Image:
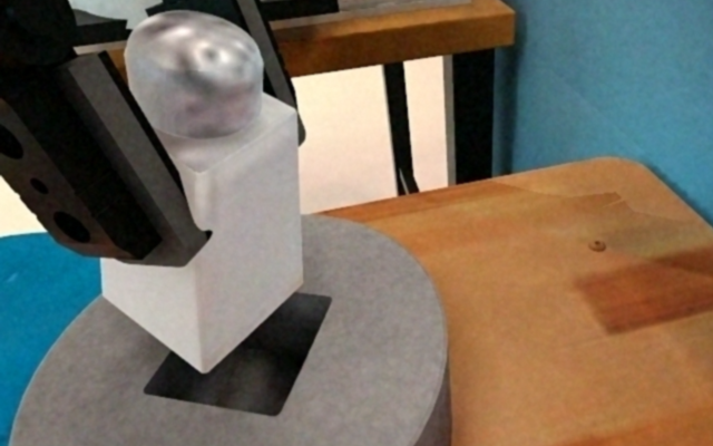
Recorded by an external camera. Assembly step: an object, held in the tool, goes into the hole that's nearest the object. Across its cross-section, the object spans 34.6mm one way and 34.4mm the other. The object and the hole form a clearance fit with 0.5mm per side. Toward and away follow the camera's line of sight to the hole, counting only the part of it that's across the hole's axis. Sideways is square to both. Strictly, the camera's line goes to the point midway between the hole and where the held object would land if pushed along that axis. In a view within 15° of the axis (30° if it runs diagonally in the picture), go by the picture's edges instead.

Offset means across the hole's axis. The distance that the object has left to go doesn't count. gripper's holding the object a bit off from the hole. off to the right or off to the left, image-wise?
to the left
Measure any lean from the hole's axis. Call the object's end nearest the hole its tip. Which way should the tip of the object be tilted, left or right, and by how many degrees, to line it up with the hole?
Right, 11 degrees
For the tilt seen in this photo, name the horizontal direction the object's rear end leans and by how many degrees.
Right, 11°
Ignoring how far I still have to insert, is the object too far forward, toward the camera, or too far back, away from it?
It's too far back.
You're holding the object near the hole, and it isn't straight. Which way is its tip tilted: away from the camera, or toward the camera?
away
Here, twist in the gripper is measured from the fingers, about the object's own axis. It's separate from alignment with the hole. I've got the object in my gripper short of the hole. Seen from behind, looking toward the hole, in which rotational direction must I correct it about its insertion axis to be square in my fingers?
Counter-clockwise
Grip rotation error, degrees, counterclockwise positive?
-12°
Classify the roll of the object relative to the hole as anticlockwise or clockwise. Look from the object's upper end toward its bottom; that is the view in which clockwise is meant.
Clockwise
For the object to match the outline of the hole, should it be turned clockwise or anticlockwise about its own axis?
Anticlockwise
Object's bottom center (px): [209, 289]
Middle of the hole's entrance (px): [245, 341]
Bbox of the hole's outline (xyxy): [140, 282, 334, 417]
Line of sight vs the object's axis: 36 deg
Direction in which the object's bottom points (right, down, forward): [-0.24, 0.73, 0.64]
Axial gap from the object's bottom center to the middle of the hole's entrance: 10 mm
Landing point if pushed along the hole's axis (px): [220, 314]
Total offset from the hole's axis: 13 mm
